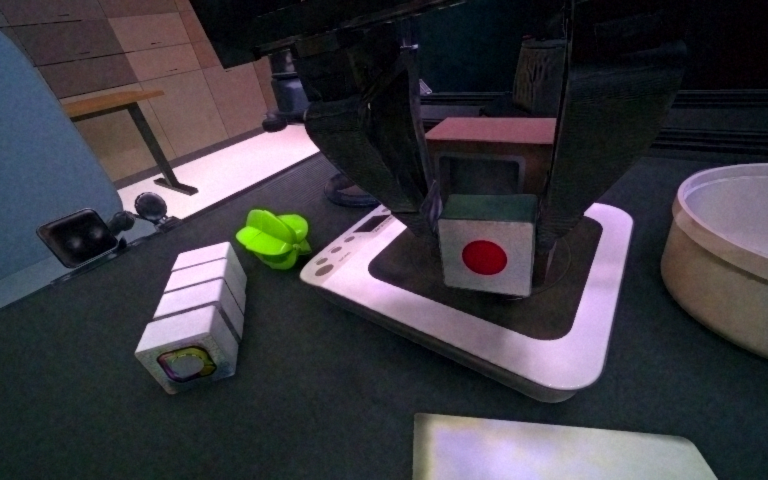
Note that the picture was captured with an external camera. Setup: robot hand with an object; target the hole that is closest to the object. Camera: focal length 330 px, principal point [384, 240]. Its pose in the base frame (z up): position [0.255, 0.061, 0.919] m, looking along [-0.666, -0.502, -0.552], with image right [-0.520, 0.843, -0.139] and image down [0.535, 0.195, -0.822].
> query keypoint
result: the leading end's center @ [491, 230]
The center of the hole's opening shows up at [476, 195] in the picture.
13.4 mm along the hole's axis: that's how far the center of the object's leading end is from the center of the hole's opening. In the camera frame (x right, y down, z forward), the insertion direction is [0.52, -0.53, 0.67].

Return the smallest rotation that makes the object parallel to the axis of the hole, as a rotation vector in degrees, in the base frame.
[0, 0, -9]
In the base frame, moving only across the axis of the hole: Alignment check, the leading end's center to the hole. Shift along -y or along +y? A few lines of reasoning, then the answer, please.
Move right ≈ -15.0 mm, along [0.00, 0.89, -0.45]
Move to the far side ≈ -3.0 mm, along [0.00, -0.45, -0.89]
y: -15.0 × 0.89 + -3.0 × -0.45 = -12.0 mm
Answer: -y
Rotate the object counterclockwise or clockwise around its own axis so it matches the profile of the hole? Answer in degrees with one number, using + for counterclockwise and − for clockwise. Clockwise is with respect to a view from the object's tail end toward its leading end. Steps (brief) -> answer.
Across its leading end, its midline runs from [451, 228] to [535, 232]
Matched to the hole, that would run from [451, 226] to [535, 234]
So it's rolled about 3° counterclockwise
Answer: -3
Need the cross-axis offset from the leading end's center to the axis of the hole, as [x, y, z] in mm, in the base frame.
[0.0, -12.1, 9.4]
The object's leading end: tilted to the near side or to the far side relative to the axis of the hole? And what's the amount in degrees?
Far side, 3 degrees
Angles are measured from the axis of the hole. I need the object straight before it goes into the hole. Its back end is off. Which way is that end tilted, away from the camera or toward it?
Toward the camera.
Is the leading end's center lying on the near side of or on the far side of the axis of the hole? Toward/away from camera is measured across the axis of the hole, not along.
Far side
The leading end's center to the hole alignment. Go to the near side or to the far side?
Near side
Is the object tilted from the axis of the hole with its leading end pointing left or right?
Left
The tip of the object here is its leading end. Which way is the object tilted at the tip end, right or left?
Left
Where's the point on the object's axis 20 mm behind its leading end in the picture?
[484, 255]
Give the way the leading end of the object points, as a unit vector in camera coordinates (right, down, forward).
[0.39, -0.56, 0.73]
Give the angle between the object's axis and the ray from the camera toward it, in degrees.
34 degrees
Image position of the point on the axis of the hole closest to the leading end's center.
[466, 208]
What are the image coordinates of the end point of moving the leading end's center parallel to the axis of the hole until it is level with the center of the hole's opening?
[499, 216]
